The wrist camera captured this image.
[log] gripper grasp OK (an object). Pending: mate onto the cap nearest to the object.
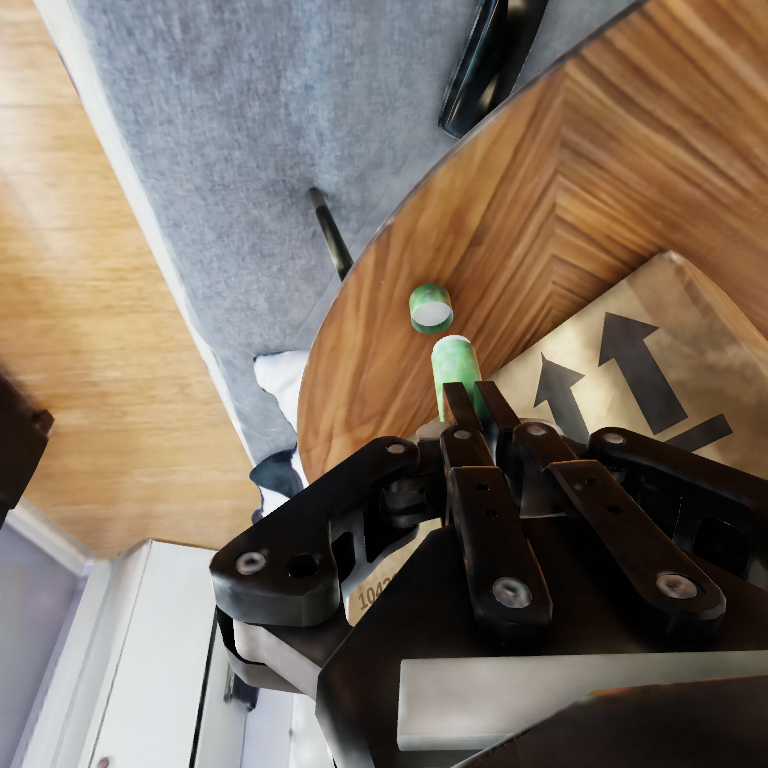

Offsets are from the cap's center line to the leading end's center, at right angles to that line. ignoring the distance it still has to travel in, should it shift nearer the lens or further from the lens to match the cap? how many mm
nearer the lens, 6.2 mm
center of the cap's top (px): x=431, y=311
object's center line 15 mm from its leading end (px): x=456, y=373
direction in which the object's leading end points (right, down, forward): [-0.04, -0.74, 0.67]
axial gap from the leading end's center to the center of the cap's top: 18.3 mm
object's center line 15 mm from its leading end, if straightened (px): x=456, y=373
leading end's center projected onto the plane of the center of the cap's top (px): x=445, y=319
